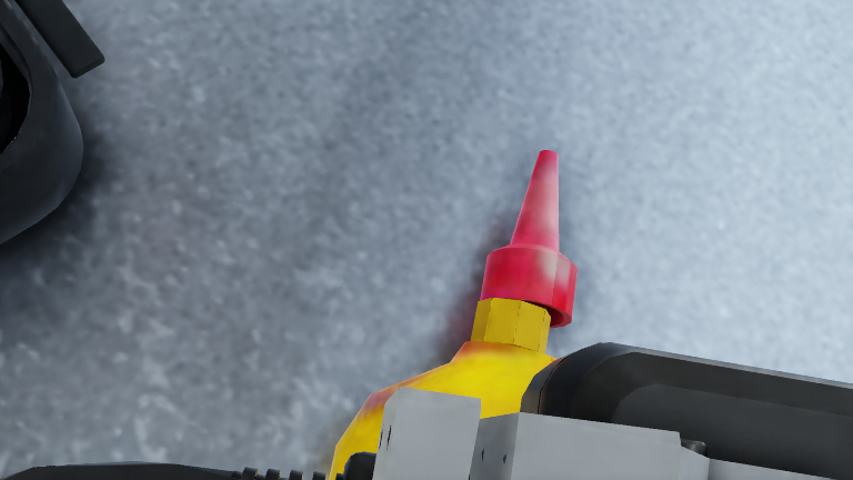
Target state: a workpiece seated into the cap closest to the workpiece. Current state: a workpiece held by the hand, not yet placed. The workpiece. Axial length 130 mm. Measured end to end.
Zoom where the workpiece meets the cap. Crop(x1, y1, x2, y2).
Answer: crop(370, 240, 590, 460)
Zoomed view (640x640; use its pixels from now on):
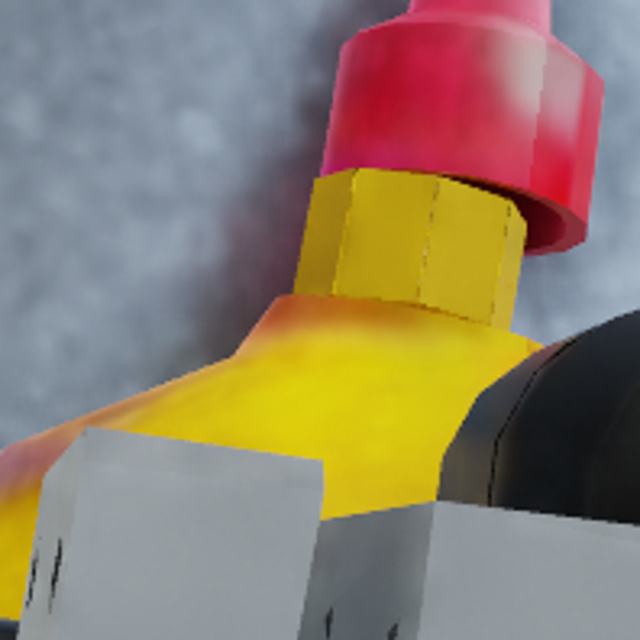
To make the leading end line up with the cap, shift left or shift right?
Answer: right
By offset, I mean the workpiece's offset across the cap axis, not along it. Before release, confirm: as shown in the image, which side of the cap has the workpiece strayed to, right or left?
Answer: Left
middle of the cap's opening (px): (453, 211)
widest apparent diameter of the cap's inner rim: 231 px
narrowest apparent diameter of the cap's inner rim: 70 px
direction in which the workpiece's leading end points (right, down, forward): [0.19, -0.93, 0.31]
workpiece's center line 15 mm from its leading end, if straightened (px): (385, 406)
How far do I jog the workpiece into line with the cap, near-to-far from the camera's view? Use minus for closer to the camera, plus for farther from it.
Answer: +6 mm
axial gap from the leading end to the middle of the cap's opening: 2 mm
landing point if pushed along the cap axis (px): (424, 180)
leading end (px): (420, 201)
